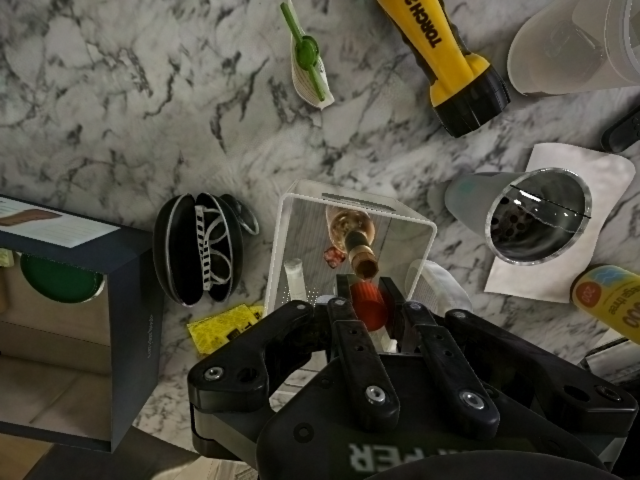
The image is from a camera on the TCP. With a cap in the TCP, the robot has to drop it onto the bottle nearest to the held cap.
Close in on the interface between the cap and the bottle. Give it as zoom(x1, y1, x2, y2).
zoom(290, 220, 400, 330)
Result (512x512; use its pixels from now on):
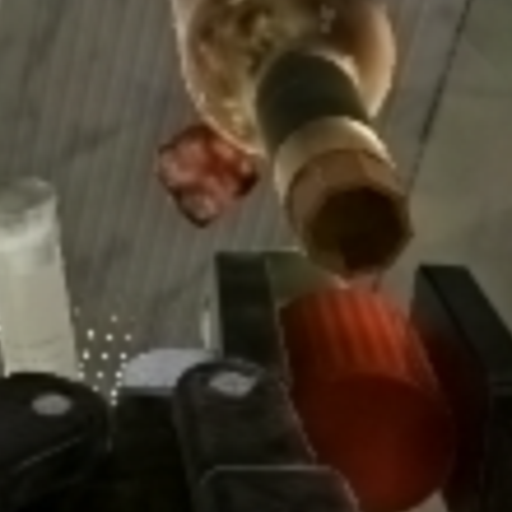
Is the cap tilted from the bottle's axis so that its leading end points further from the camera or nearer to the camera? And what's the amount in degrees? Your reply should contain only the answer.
1 degree nearer
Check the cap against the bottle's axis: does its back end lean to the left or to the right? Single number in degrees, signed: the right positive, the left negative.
-1
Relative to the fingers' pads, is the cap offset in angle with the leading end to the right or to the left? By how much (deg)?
1 degree left
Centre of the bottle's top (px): [356, 229]
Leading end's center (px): [337, 359]
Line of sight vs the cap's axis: 36 degrees
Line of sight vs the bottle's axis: 30 degrees
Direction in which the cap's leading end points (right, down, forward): [0.00, -0.37, 0.93]
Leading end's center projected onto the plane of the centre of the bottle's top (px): [300, 234]
